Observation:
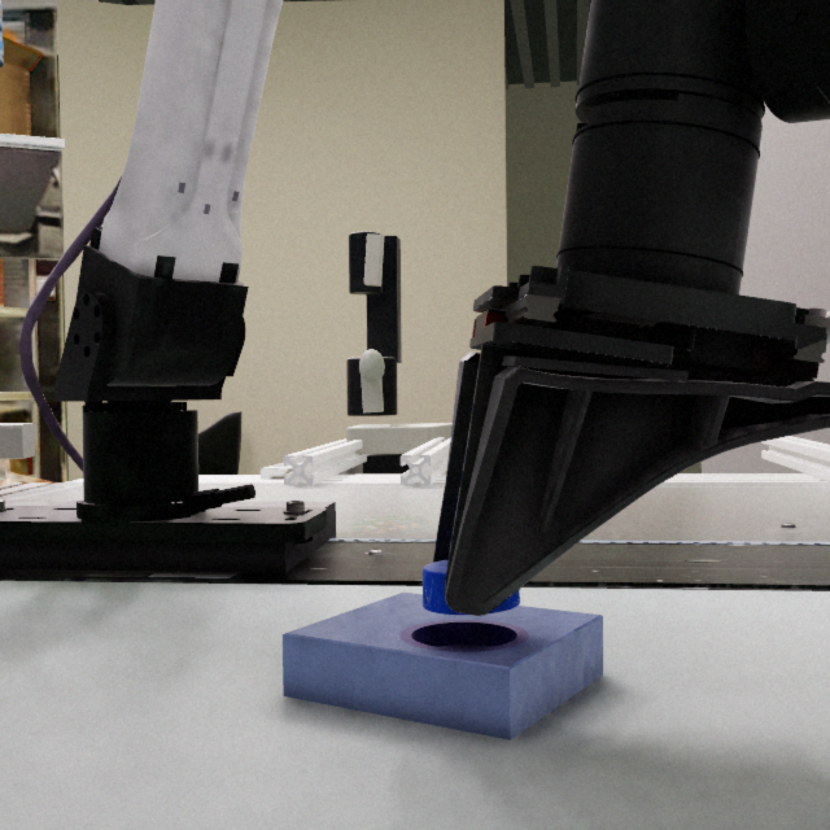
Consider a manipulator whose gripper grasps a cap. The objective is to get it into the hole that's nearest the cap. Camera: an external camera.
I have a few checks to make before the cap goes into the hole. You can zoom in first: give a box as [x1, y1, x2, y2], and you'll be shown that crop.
[330, 500, 560, 730]
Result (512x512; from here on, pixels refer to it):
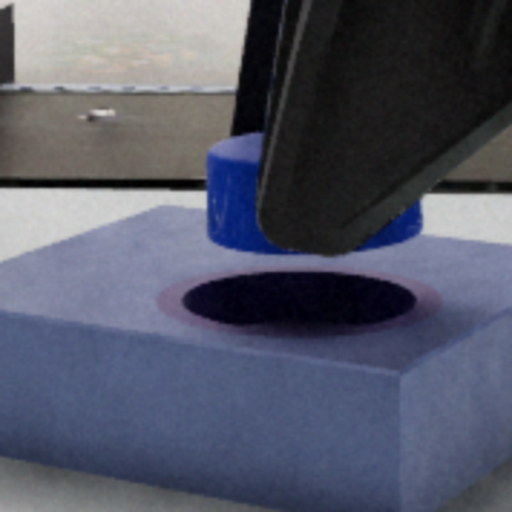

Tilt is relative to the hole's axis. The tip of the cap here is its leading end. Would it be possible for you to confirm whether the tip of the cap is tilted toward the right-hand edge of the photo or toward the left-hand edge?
It is tilted toward the right-hand edge.

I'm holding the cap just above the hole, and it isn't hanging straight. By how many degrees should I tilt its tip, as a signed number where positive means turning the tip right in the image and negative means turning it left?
-2°

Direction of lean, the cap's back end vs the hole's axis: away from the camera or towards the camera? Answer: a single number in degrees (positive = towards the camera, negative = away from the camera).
0
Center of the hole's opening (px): (299, 299)
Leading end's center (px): (315, 230)
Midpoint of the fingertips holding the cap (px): (343, 221)
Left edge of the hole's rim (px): (181, 299)
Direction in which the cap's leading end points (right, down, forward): [0.05, 1.00, 0.02]
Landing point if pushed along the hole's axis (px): (316, 298)
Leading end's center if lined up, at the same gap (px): (298, 231)
